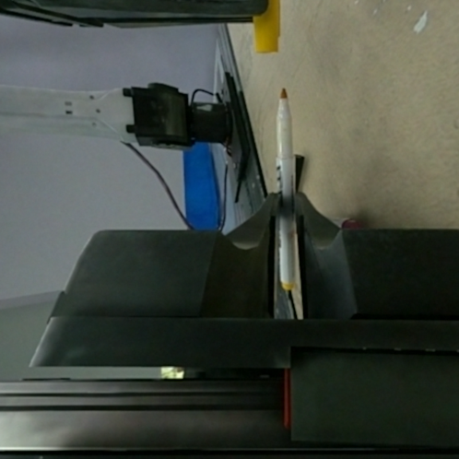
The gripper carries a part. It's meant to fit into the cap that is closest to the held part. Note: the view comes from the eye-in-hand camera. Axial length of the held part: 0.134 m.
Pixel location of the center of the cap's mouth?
[267, 52]

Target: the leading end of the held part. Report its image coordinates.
[283, 87]

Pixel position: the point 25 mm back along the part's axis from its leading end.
[285, 139]

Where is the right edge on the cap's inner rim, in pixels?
[277, 52]

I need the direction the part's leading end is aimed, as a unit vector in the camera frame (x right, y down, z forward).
[-0.02, -0.87, -0.50]

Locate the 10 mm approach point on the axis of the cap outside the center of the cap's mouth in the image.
[268, 76]

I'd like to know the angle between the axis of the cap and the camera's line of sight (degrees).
88

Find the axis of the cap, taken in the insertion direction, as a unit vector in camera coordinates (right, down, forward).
[-0.01, -0.89, -0.46]

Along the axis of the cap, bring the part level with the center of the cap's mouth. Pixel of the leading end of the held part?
[283, 51]

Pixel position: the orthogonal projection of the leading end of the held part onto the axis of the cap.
[268, 86]

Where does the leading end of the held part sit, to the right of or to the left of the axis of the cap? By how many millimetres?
7.3 mm right

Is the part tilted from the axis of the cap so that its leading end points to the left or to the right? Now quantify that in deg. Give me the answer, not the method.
1° left

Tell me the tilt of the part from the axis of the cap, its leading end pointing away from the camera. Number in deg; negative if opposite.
-2

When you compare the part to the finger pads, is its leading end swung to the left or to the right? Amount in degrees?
0°
